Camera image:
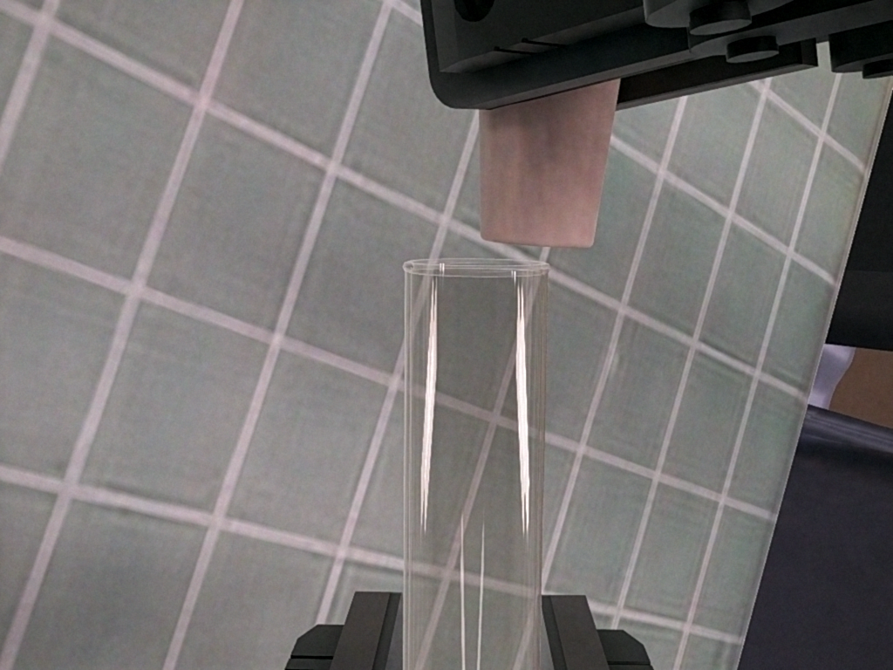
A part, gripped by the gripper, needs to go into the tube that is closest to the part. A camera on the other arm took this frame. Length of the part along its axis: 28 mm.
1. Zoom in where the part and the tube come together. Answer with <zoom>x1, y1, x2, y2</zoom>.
<zoom>390, 20, 740, 370</zoom>
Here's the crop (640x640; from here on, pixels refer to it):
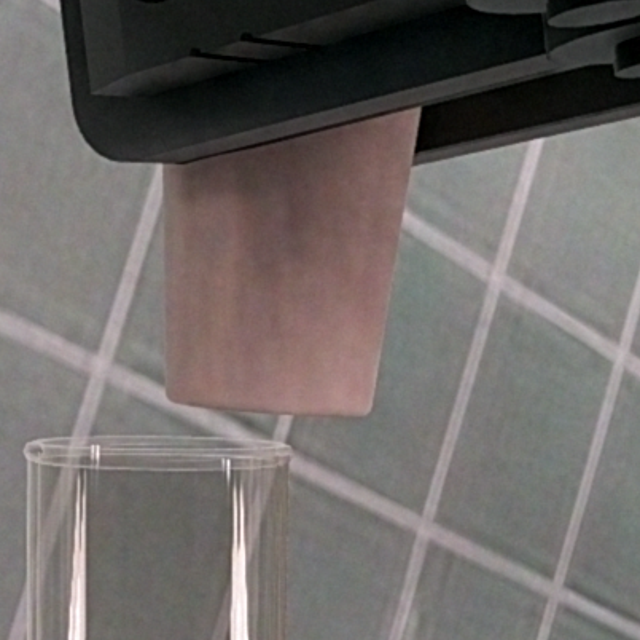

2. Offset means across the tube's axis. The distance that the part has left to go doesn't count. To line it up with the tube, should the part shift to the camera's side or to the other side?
the camera's side

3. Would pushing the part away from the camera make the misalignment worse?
Yes

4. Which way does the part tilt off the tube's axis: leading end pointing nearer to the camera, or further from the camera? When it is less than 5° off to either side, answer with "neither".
neither

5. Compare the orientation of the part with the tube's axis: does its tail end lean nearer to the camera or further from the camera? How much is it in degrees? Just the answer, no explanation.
nearer, 1.0°

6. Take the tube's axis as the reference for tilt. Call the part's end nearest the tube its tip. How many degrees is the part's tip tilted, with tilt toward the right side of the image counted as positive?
-3.2°

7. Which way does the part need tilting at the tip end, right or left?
Right

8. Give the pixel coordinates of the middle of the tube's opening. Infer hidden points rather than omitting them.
(158, 443)

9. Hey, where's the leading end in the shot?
(267, 409)

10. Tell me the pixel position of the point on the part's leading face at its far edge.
(264, 404)

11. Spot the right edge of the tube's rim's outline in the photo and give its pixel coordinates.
(275, 445)

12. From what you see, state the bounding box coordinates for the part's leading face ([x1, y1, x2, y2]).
[163, 400, 371, 418]

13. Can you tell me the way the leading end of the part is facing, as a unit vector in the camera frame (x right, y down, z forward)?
[-0.06, 0.99, 0.14]

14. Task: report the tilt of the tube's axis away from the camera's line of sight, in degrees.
87.1°

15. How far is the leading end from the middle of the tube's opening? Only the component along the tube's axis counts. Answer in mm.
2.4 mm

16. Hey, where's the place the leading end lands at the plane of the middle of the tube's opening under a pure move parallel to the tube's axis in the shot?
(266, 441)
